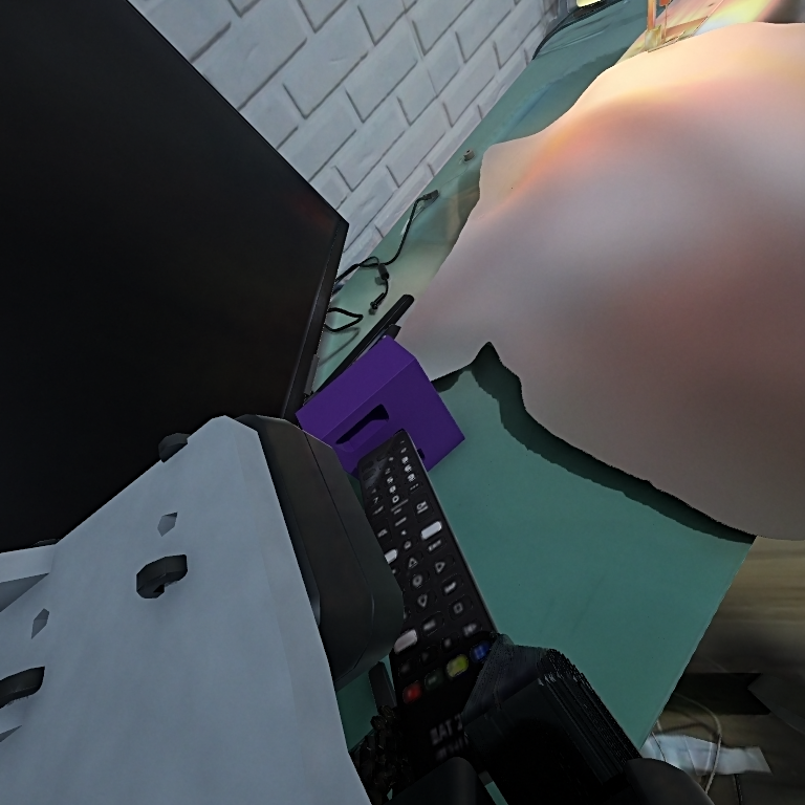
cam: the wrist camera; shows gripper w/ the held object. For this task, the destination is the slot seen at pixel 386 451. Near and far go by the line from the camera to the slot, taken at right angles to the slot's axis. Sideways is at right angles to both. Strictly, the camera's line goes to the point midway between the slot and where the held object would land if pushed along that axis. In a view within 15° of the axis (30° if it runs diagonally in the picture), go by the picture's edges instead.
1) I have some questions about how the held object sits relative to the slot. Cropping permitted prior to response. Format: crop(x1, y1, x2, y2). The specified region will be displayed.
crop(280, 300, 620, 640)
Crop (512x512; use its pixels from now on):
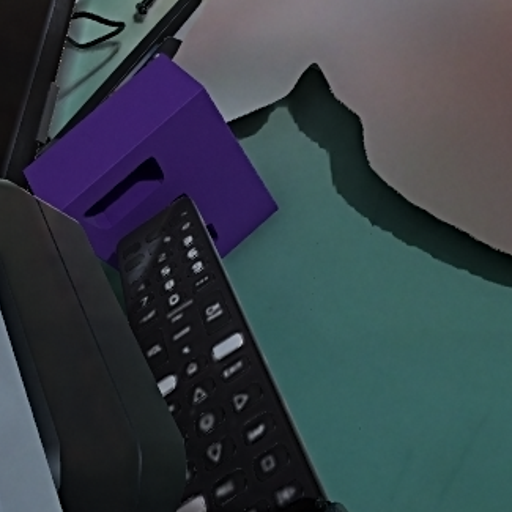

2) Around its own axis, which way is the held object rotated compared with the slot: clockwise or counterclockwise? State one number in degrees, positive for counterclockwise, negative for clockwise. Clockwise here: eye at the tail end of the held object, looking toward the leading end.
0

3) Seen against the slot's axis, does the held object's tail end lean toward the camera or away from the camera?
toward

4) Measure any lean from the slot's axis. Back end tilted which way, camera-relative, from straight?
Toward the camera.

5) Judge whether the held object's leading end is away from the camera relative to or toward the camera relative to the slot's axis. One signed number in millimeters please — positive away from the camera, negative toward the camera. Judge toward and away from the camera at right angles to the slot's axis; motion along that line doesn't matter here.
-19

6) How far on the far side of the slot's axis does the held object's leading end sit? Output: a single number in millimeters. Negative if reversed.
-19

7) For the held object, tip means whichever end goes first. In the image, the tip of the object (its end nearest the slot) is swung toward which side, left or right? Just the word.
right
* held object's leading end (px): (160, 227)
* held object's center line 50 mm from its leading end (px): (181, 297)
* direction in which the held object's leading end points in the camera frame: [-0.22, -0.45, 0.86]
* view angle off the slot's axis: 51°
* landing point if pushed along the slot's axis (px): (146, 209)
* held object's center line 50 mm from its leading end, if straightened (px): (213, 299)
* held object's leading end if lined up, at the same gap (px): (173, 245)
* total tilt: 19°
